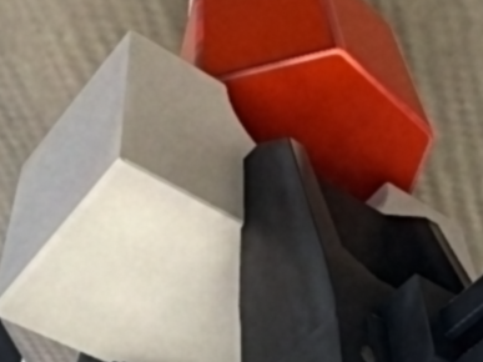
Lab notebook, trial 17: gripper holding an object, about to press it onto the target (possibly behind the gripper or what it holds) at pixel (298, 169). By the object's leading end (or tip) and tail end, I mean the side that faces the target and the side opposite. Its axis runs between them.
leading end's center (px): (251, 196)
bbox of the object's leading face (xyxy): [20, 26, 460, 328]
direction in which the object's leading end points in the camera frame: [-0.09, -0.55, 0.83]
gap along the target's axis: 0.003 m
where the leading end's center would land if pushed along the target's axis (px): (250, 184)
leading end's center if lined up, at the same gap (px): (300, 181)
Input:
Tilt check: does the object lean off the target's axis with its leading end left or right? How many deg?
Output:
right, 0.9°
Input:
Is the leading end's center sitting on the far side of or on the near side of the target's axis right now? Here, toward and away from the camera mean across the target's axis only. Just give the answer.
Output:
far side
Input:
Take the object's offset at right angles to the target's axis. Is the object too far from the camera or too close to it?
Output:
Too far from the camera, by 2 mm.
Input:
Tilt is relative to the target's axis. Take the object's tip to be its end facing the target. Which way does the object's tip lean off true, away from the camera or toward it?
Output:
Toward
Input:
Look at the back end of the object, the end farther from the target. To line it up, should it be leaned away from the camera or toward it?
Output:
Toward it
